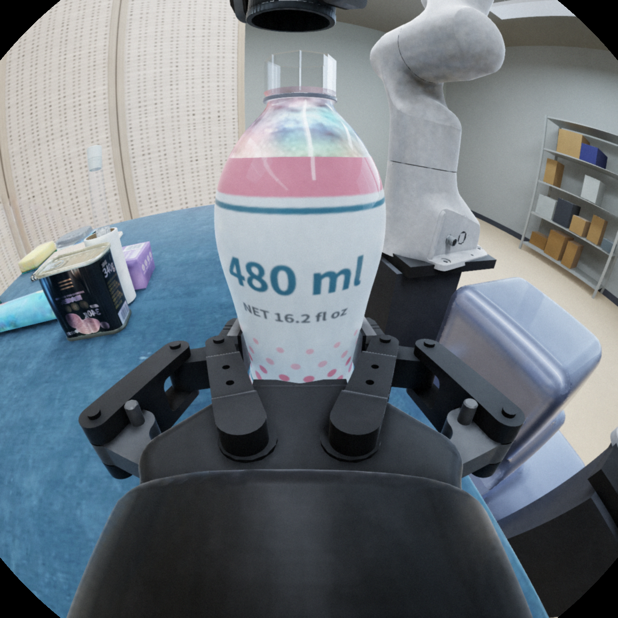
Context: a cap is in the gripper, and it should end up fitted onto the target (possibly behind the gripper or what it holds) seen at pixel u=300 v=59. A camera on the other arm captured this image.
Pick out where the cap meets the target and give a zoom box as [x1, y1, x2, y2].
[200, 0, 390, 190]
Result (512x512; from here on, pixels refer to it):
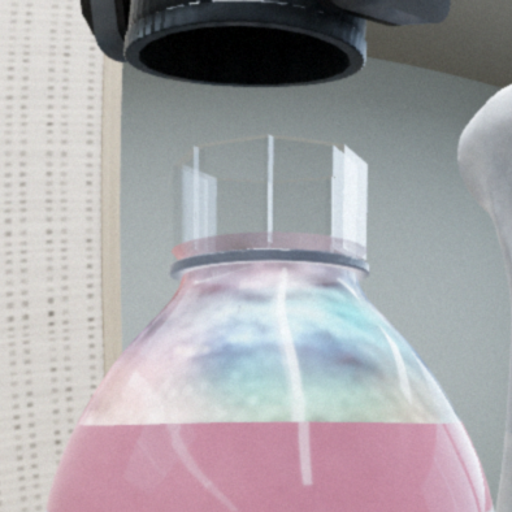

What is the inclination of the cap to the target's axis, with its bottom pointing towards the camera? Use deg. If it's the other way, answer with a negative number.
-6

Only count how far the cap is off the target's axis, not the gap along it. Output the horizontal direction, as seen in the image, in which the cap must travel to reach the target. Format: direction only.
right

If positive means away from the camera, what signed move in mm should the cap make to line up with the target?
+4.2 mm

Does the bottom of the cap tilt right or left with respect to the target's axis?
Left
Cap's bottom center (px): [244, 58]
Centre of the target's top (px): [269, 161]
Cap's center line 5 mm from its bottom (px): [246, 28]
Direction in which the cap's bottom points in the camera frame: [-0.06, 0.76, 0.65]
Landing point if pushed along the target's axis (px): [242, 153]
